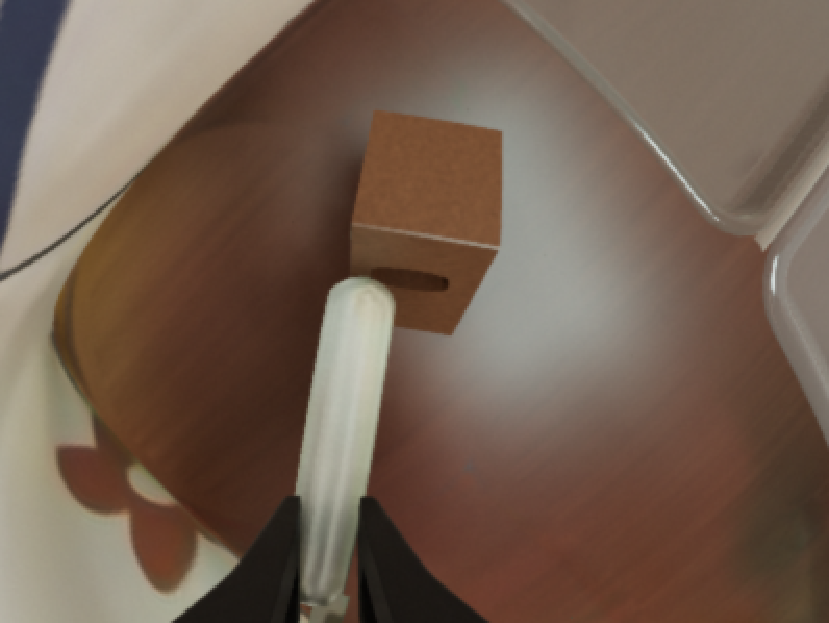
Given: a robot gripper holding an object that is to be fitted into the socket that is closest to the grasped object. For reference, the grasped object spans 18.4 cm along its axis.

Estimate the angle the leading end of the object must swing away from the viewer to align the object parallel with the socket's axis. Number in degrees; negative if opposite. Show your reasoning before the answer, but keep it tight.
If it were straight, the object would be seen about 65° from end-on
It's seen about 54° from end-on
Its rear end leans 65 - 54 = 11° toward the viewer, so its leading end points away from the viewer
So: -11
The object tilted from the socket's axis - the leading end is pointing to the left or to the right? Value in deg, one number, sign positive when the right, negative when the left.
-1
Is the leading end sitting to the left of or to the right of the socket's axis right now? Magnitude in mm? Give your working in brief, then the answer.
Leading end at (365, 280), socket at (409, 279)
Gap along the axis ≈ 1.3 mm
Pushed straight in, it lands at (365, 276)
Its miss has a component of 43.9 px to the left
Scale that way ≈ 3.83 px/mm
Offset = 43.9 / 3.83 = 11.5 mm
So: 11.5 mm left
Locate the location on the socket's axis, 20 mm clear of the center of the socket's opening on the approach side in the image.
(399, 352)
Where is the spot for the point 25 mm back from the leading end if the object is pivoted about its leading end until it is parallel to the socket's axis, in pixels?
(348, 371)
